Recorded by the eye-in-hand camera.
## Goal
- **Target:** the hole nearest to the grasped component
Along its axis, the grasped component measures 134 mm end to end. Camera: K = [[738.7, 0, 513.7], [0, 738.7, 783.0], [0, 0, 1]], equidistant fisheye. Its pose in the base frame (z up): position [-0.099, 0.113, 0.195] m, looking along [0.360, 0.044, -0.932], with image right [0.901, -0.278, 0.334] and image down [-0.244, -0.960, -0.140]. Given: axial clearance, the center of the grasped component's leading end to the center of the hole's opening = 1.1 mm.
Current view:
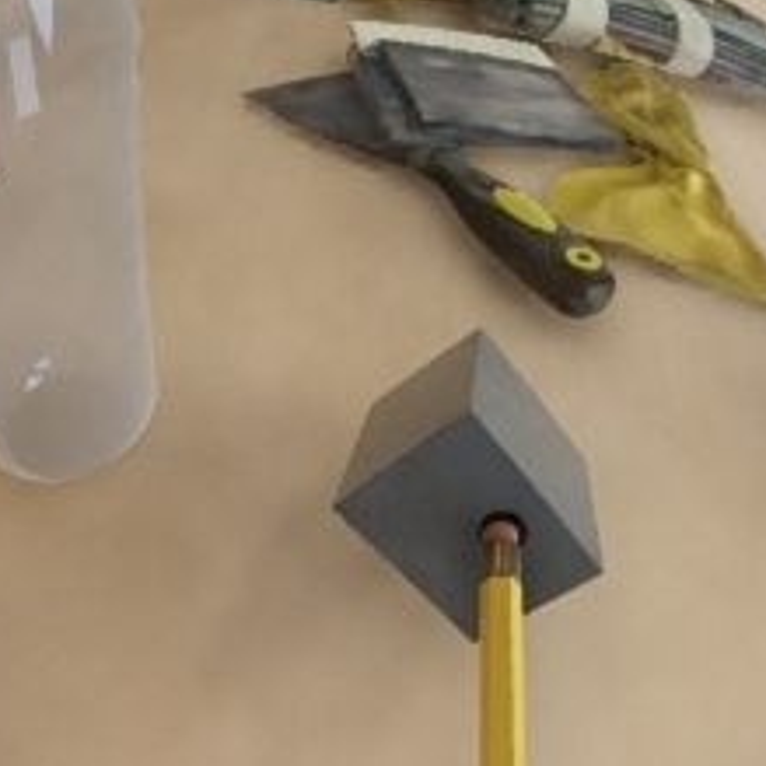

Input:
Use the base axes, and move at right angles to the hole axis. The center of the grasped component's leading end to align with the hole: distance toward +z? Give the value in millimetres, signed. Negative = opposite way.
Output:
-0.6
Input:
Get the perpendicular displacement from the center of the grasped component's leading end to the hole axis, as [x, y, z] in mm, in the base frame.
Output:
[0.5, -0.6, -0.6]
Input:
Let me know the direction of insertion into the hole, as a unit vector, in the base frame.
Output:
[0.41, 0.79, -0.46]
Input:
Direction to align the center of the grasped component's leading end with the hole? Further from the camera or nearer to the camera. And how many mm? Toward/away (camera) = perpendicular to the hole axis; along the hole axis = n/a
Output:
Further, 0.9 mm
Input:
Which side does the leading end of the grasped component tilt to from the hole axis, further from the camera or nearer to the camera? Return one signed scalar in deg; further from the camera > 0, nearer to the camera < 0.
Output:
-17
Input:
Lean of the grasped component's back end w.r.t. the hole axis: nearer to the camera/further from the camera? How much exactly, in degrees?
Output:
Further, 17°
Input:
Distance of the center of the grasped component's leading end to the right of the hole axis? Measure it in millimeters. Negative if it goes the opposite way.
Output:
-0.4
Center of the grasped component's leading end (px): (500, 531)
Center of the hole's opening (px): (502, 532)
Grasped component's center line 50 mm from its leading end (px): (502, 757)
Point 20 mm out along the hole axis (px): (501, 590)
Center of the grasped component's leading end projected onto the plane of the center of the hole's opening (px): (500, 528)
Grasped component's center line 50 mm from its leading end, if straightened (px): (497, 708)
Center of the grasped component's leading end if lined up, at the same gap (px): (502, 535)
